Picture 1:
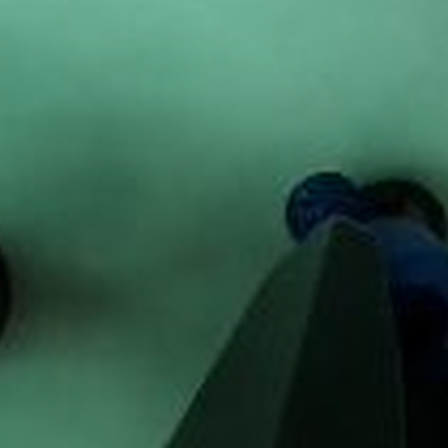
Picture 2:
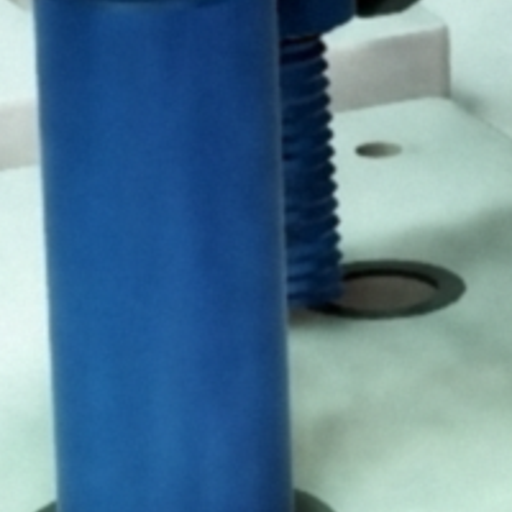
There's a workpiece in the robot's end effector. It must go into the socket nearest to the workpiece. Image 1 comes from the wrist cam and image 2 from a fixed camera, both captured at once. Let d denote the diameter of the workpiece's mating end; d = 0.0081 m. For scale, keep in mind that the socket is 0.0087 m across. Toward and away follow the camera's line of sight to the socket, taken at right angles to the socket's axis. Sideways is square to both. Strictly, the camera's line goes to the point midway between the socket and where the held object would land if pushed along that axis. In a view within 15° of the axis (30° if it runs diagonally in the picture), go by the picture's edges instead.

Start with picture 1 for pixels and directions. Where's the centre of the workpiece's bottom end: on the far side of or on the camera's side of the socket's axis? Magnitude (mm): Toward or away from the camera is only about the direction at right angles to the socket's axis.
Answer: Camera's side, 6.8 mm
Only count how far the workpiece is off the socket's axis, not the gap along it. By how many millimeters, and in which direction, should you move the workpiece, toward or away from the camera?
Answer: 6.8 mm away from the camera
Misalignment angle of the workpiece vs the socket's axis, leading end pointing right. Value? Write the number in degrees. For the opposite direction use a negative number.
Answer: -7
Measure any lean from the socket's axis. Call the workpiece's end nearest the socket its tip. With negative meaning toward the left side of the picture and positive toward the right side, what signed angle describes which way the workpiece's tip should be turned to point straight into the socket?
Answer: +7°
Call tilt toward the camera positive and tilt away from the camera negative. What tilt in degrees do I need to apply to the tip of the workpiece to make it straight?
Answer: +2°
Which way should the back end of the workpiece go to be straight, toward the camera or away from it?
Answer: Away from the camera, by 2°.
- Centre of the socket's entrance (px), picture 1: (388, 235)
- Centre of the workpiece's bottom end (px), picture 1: (322, 208)
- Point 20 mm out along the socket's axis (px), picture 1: (434, 330)
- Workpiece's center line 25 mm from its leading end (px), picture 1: (398, 307)
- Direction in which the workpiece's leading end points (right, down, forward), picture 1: [-0.32, -0.30, 0.90]
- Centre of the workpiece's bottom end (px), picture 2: (290, 295)
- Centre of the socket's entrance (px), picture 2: (379, 289)
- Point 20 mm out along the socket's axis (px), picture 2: (371, 32)
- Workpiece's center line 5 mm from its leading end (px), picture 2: (285, 229)
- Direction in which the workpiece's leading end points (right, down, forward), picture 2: [0.08, 0.96, 0.28]
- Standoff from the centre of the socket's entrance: 1.7 mm
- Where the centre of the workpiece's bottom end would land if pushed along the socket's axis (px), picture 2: (291, 317)
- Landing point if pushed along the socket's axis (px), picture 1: (319, 201)
